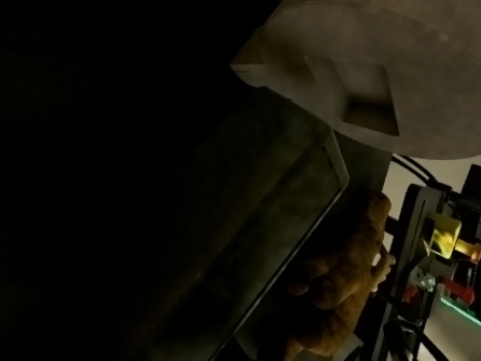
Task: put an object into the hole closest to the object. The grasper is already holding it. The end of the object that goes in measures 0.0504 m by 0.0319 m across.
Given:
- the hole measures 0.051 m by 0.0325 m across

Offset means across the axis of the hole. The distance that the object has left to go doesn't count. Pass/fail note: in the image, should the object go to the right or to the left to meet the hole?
To the right

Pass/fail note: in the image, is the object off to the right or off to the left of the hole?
Off to the left

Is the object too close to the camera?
Yes.

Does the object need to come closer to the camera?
No.

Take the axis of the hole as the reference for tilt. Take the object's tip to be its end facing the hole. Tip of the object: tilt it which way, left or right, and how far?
11.1° to the left
